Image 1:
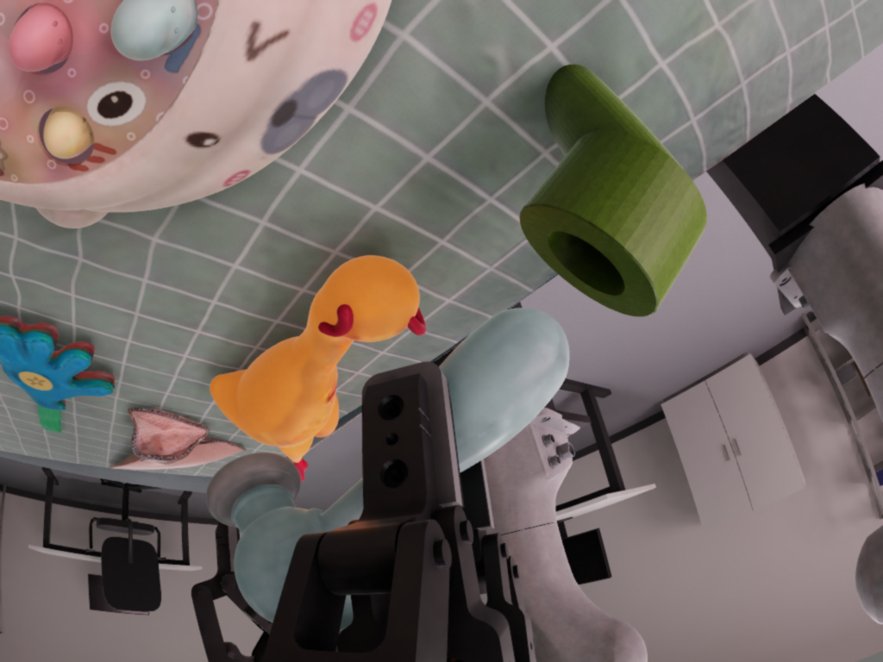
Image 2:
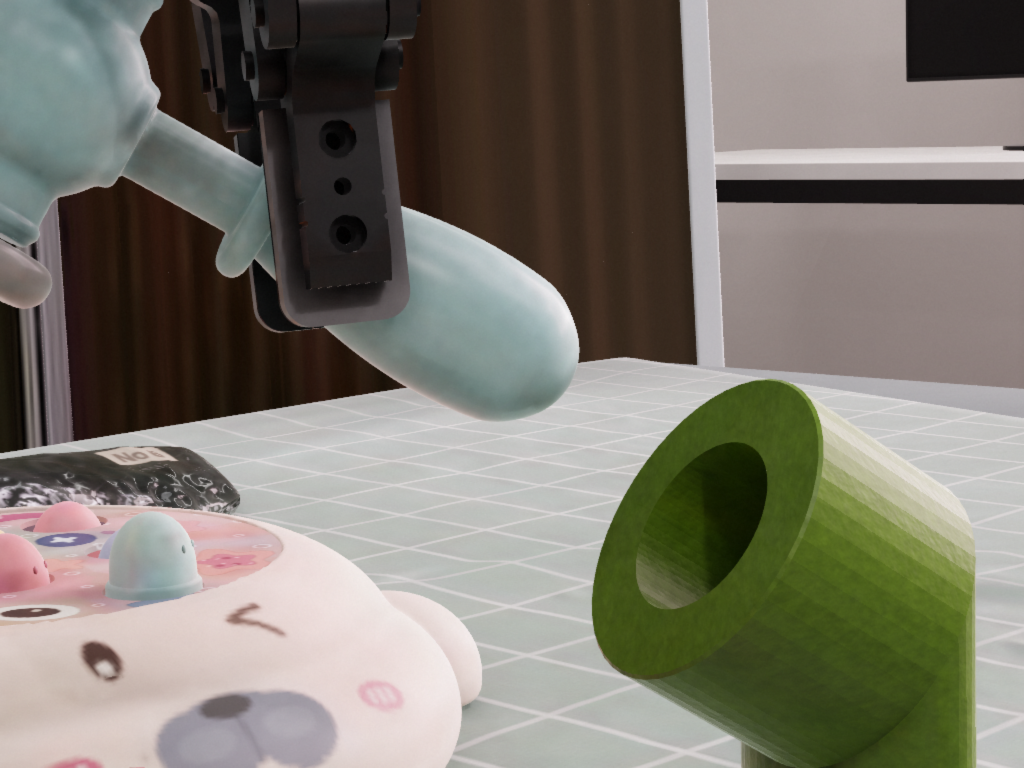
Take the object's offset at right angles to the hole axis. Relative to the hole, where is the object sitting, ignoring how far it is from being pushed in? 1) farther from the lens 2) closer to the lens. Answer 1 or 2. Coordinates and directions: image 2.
1
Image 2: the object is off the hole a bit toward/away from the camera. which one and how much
away, 17.9 mm
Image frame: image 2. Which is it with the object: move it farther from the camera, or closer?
Move it closer to the camera, 17.9 mm.
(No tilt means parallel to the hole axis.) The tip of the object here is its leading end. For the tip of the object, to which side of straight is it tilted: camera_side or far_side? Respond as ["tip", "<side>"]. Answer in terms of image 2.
["tip", "camera_side"]
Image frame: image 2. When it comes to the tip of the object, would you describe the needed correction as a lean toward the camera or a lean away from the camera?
Away
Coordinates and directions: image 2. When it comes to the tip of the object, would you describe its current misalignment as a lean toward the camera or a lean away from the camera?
Toward
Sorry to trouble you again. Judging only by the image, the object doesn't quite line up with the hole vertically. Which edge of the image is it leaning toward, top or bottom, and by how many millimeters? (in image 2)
Top, 9.3 mm
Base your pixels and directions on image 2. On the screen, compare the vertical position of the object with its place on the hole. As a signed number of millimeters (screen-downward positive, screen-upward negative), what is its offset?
-9.3 mm
